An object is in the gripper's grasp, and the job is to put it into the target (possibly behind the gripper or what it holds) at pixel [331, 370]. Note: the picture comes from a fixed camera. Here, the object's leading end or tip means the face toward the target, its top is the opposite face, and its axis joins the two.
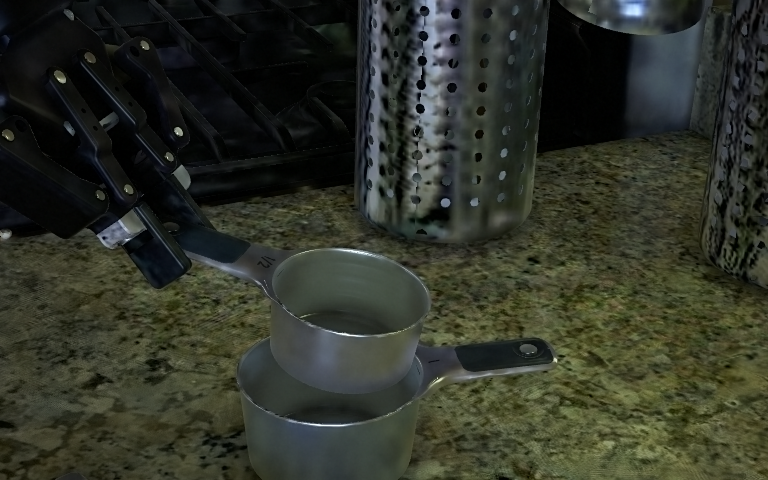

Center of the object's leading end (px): [340, 352]
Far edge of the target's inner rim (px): [332, 324]
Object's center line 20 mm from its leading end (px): [346, 316]
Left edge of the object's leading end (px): [270, 344]
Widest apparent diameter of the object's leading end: 142 px
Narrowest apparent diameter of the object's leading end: 81 px
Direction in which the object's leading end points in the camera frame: [-0.15, 0.86, 0.49]
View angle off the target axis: 58 degrees
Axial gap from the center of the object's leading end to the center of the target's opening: 7 mm
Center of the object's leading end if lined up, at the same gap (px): [331, 357]
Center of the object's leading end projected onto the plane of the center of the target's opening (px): [340, 365]
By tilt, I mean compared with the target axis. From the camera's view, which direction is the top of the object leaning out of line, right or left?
Right
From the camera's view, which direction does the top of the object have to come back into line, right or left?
Left
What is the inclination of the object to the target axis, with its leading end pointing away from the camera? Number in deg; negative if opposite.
+3
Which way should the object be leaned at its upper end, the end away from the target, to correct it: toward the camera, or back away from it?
Back away from it
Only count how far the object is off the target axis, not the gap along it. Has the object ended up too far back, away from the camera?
Yes
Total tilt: 8 degrees
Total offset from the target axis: 6 mm
